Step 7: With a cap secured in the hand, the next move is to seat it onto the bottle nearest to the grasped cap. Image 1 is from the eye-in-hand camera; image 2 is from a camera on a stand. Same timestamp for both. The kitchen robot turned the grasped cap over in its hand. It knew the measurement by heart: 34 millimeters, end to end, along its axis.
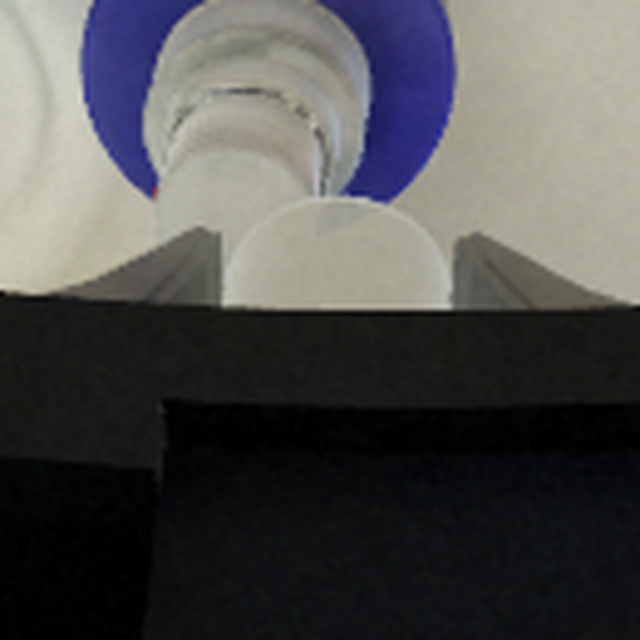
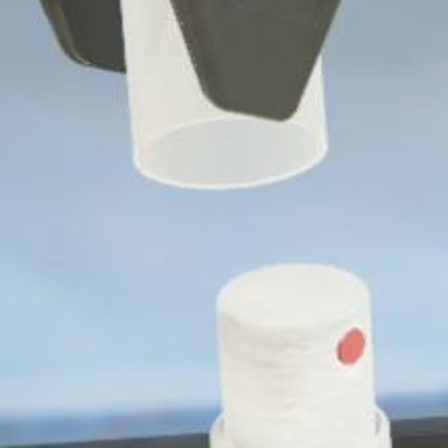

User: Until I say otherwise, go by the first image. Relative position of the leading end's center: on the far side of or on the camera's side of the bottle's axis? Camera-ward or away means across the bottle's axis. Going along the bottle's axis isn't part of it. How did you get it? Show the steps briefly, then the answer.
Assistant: The first image: leading end at [337, 293], bottle at [233, 220]
The second image: leading end at [230, 152], bottle at [292, 291]
Let g be the gap along the axis, d the offset away from the first image's camera, and s the offset to the right in the first image
s ≈ 11.4 mm
In the first image it looks 5.6 mm out along the axis: 0.4 g + 0.91 d - 0.07 s = 5.6
In the second image it looks 16.4 mm out along the axis: 0.91 g + 0.24 d + 0.33 s = 16.4
Solving: g = 13.6 mm, d = 1.0 mm
=> far side
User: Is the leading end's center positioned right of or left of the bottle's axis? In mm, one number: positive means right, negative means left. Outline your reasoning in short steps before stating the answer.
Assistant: Leading end at [337, 293], bottle at [233, 220]
Gap along the axis ≈ 13.6 mm
Pushed straight on, it lands at [340, 240]
Its miss has a component of 108.1 px right
Scale that way ≈ 9.47 px/mm
Offset = 108.1 / 9.47 = 11.4 mm
=> 11.4
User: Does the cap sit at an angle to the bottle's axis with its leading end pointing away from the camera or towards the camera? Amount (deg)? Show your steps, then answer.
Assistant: If it were straight, the cap would be seen about 26° from end-on
It's seen about 26° from end-on
Its rear end leans 26 - 26 = 0°
=> 0°
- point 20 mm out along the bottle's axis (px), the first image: [217, 299]
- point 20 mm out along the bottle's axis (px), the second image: [282, 128]
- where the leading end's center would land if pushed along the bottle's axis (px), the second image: [237, 260]
